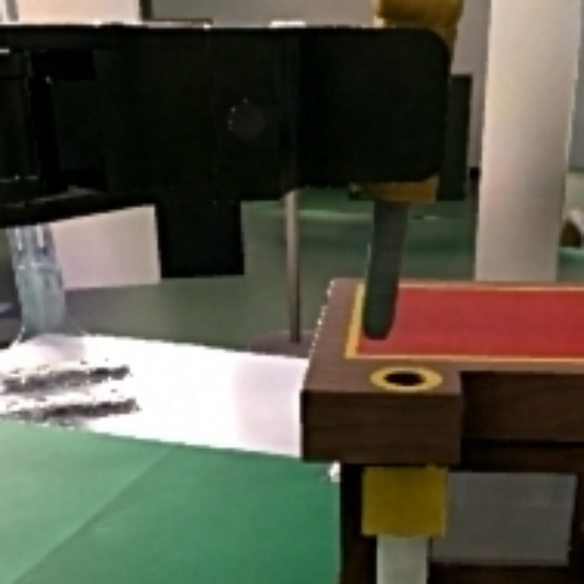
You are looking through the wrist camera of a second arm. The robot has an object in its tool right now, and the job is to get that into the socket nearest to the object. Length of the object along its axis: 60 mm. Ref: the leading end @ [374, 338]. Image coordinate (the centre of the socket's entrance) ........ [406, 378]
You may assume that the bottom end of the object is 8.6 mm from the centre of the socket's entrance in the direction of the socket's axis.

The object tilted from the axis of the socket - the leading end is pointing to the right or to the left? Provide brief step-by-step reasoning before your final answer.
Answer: Leading end at [374, 338]
50 mm back along its center line: [416, 21]
If it were straight, that would be at [379, 18]
The difference has a component of 36.6 px to the right
At about 6.52 px/mm, that's 36.6 / 6.52 = 5.6 mm
Its back end leans asin(5.6 / 50) = 6° that way, so its leading end points to the left
Answer: left
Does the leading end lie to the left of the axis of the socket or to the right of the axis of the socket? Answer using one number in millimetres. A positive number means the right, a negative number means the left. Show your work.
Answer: Leading end at [374, 338], socket at [406, 378]
Gap along the axis ≈ 8.6 mm
Pushed straight in, it lands at [374, 384]
Its miss has a component of 31.9 px to the left
Scale that way ≈ 5.48 px/mm
Offset = 31.9 / 5.48 = 5.8 mm
Answer: -5.8
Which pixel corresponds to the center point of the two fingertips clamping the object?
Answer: [425, 102]
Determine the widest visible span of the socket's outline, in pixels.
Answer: 39
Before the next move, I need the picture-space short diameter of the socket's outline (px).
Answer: 13
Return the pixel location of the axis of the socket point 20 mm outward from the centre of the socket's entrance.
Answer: [409, 268]
